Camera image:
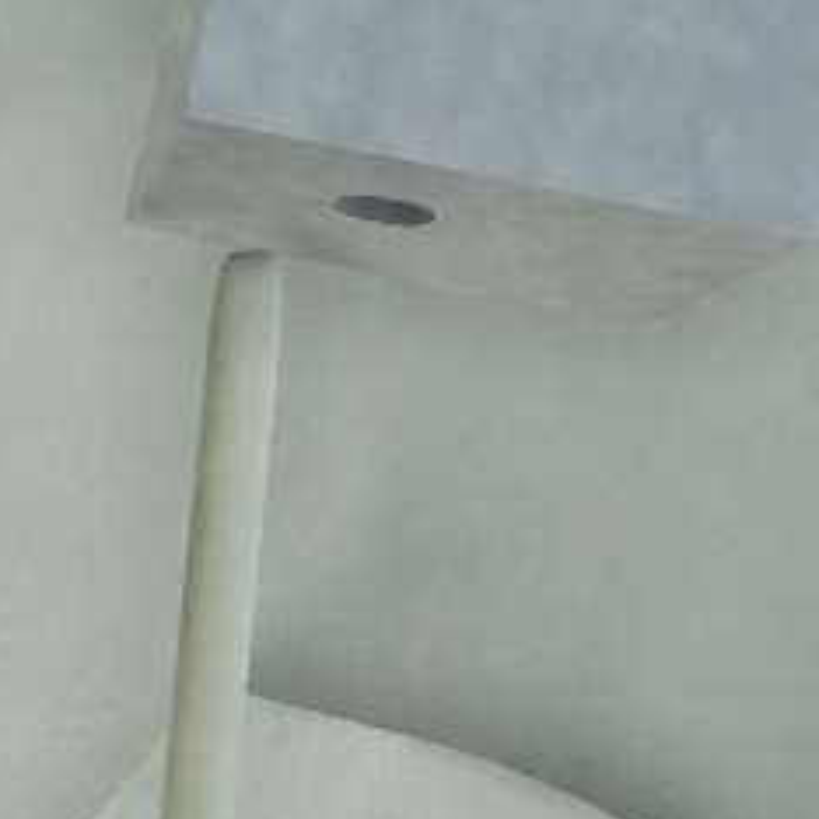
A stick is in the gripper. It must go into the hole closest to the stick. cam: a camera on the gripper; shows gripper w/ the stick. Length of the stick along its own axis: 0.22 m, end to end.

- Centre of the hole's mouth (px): [384, 211]
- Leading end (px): [251, 252]
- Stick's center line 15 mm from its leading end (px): [225, 527]
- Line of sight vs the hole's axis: 76.8°
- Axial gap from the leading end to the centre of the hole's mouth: 2.7 mm
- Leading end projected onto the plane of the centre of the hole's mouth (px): [263, 200]
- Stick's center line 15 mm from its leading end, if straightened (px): [187, 522]

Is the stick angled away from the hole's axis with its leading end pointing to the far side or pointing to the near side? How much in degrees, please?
6.0° to the near side

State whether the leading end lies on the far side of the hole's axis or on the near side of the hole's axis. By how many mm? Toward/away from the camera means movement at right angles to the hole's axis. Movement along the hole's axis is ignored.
1.7 mm to the far side

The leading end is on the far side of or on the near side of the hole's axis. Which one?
Far side

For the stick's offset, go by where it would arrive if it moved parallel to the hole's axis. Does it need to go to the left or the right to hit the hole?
right

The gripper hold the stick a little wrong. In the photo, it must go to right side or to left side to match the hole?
Right side
